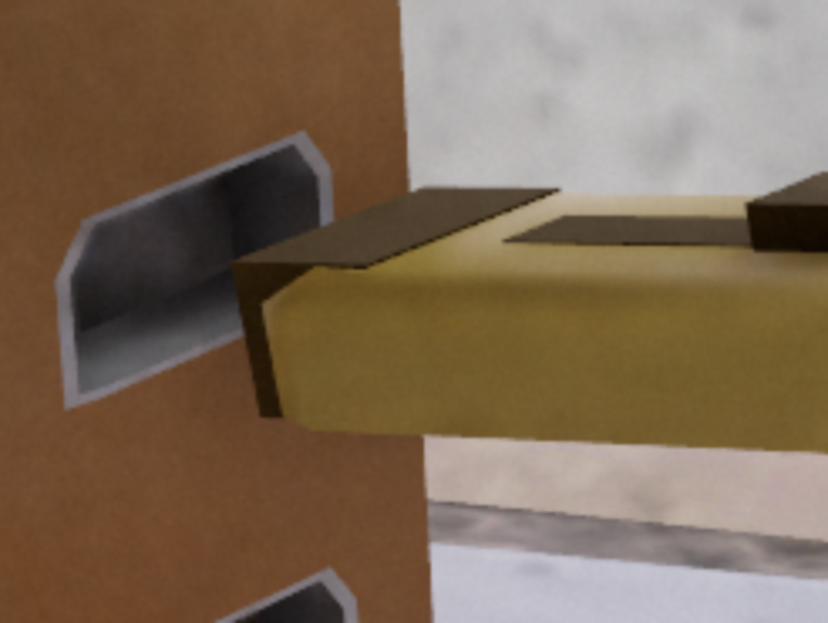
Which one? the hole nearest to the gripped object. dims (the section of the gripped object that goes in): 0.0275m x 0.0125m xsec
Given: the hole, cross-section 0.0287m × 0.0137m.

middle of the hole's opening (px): (198, 264)
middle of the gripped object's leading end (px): (343, 300)
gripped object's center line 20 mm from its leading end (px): (532, 306)
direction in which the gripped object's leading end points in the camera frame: [-0.63, -0.02, 0.78]
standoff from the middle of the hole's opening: 15 mm
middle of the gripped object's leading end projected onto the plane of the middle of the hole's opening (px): (203, 263)
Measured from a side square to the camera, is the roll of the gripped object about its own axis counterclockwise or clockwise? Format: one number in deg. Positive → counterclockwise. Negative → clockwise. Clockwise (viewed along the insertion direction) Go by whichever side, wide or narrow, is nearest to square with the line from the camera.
+17
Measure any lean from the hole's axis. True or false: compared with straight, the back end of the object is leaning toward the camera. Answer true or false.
true
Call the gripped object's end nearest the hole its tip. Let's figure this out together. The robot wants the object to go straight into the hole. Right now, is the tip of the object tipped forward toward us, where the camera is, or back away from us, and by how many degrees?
Back away from us, 5 degrees.
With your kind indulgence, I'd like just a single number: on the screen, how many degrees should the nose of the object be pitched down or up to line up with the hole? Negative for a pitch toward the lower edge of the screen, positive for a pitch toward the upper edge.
+9°
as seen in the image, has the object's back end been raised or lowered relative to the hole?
it's been raised.
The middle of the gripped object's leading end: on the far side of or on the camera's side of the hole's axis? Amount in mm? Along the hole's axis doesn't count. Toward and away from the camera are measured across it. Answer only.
0 mm
